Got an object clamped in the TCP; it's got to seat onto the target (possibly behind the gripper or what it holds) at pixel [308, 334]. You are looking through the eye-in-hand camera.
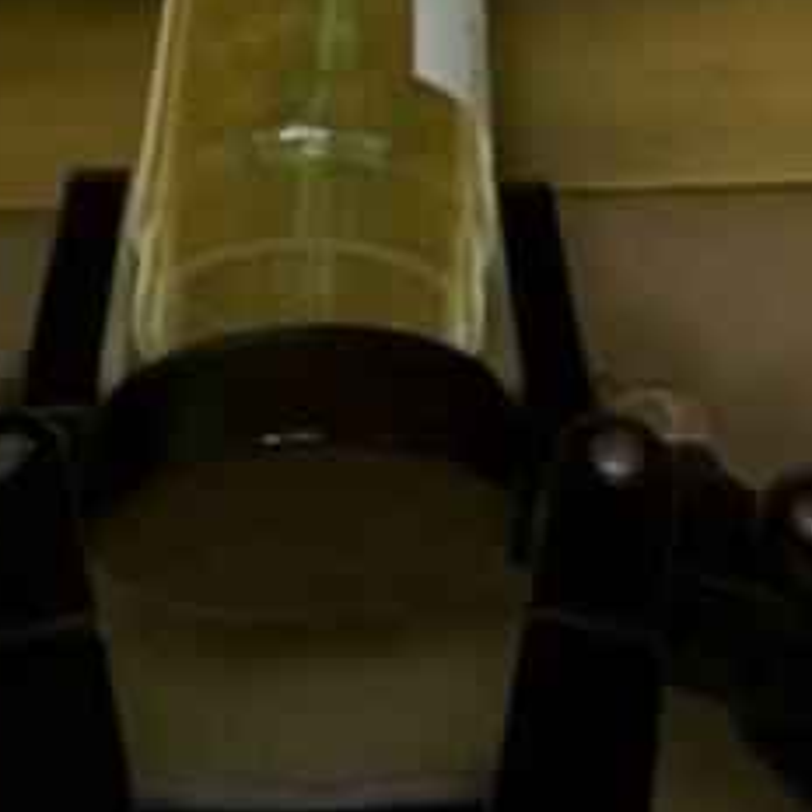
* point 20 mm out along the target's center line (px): [299, 517]
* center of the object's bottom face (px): [305, 424]
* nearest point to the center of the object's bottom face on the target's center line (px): [304, 414]
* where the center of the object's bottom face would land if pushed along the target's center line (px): [309, 344]
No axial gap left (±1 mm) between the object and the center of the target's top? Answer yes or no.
no
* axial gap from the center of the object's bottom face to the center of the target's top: 9 mm
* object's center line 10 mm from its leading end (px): [306, 519]
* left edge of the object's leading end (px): [95, 432]
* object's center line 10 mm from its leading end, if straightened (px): [300, 518]
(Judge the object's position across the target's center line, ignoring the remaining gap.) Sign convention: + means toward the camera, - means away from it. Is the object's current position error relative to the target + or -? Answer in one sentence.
The error is -.
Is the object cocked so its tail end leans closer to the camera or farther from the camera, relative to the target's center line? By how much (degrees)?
farther, 1°
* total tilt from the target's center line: 4°
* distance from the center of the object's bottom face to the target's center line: 2 mm
